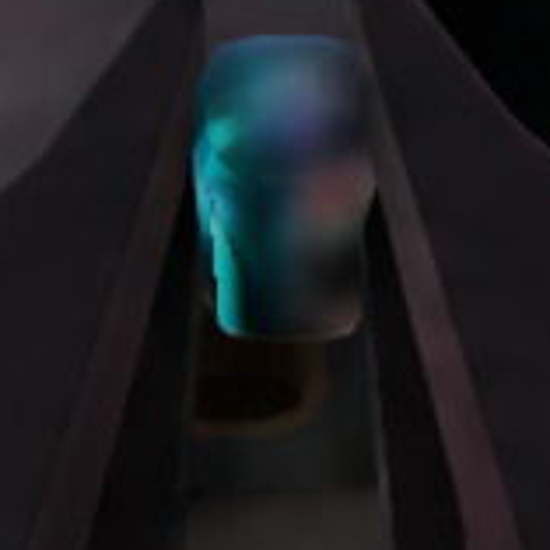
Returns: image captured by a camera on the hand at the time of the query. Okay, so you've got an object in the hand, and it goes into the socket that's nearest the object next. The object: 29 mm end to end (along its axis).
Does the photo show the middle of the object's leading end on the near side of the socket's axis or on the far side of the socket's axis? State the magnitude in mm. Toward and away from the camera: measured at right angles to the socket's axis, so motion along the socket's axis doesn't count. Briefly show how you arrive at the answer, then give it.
Leading end at (288, 290), socket at (222, 348)
Gap along the axis ≈ 2.2 mm
Pushed straight in, it lands at (288, 305)
Its miss has a component of 40.0 px to the far side
Scale that way ≈ 8.26 px/mm
Offset = 40.0 / 8.26 = 4.8 mm
Answer: far side, 4.8 mm

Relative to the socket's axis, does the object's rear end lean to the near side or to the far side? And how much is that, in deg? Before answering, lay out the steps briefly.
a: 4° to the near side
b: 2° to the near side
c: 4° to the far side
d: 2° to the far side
If it were straight, the object would be seen about 39° from end-on
It's seen about 35° from end-on
Its rear end leans 39 - 35 = 4° to the near side, so its leading end points to the far side
Answer: a

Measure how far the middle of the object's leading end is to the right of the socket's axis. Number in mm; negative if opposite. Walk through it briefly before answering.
Leading end at (288, 290), socket at (222, 348)
Gap along the axis ≈ 2.2 mm
Pushed straight in, it lands at (288, 305)
Its miss has a component of 68.9 px right
Scale that way ≈ 11.04 px/mm
Offset = 68.9 / 11.04 = 6.2 mm
Answer: 6.2

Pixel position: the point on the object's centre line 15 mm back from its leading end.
(287, 191)
